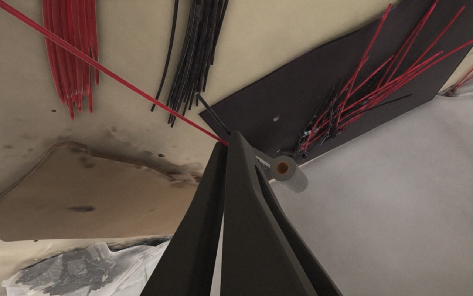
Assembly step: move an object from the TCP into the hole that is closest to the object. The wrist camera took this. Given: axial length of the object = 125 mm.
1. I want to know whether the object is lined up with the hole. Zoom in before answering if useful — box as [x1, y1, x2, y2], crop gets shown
[220, 90, 320, 190]
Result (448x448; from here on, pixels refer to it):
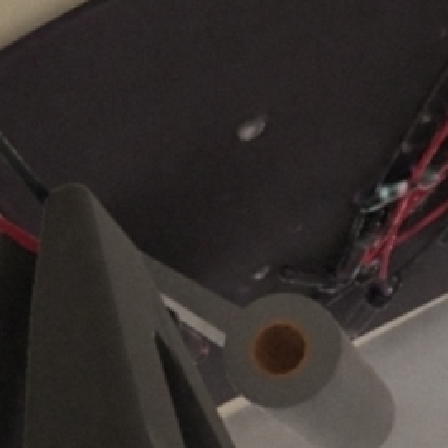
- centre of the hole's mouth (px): [279, 348]
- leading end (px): [197, 352]
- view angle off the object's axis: 27°
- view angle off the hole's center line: 23°
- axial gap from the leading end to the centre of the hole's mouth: 11 mm
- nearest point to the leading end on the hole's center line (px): [254, 325]
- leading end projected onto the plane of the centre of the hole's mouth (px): [226, 374]
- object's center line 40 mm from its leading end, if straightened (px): [49, 239]
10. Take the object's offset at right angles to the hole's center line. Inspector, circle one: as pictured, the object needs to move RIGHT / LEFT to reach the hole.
Right
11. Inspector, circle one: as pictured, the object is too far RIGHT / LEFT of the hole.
Left
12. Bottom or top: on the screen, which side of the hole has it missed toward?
bottom
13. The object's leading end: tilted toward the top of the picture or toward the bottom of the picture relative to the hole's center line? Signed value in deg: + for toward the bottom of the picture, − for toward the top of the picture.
-1
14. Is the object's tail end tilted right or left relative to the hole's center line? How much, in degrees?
left, 1°
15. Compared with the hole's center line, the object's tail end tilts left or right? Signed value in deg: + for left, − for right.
+1
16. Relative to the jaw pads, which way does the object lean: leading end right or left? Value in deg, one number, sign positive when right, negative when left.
+5
